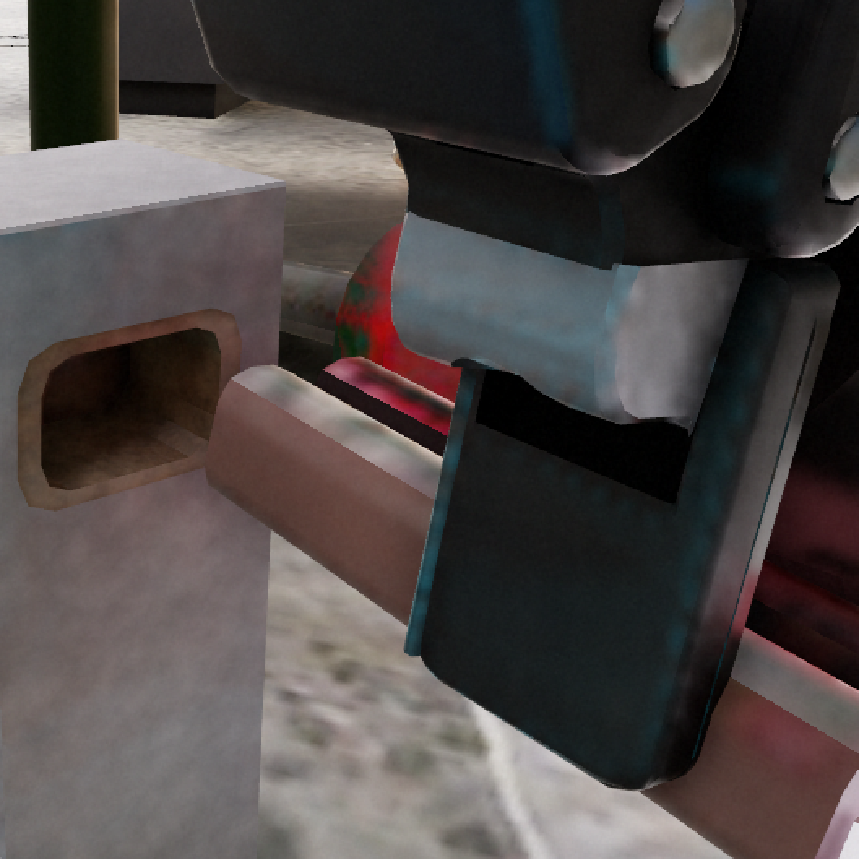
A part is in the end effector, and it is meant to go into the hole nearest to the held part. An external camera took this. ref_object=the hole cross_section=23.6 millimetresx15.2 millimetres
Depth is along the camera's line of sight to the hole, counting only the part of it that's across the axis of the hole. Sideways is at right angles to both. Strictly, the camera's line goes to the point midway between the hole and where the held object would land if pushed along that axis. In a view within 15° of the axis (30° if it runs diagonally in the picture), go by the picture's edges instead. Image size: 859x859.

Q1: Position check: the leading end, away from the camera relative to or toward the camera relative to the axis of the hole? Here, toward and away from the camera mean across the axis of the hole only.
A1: Away
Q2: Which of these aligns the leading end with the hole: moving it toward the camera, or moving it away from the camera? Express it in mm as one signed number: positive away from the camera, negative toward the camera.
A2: -9
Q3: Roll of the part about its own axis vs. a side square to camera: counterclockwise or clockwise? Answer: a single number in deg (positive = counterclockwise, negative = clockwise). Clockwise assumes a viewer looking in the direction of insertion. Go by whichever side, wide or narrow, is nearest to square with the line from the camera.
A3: 28
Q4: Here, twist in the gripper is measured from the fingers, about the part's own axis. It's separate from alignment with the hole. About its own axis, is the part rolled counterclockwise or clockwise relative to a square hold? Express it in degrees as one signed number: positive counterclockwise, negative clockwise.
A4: 0
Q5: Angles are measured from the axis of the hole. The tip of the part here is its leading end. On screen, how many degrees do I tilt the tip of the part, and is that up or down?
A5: 4°, down
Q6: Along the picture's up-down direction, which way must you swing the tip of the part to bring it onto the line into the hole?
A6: Downward
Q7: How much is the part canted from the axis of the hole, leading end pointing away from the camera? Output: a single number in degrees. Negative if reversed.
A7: -2
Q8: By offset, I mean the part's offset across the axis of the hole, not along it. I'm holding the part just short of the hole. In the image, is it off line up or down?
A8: up
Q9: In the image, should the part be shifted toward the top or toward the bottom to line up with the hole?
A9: Toward the bottom
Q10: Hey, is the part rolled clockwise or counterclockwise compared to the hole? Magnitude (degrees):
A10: Clockwise, 7°
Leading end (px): x=292, y=421
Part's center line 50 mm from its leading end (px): x=732, y=687
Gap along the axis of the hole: 12 mm
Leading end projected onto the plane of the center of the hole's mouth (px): x=217, y=386
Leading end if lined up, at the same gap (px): x=205, y=446
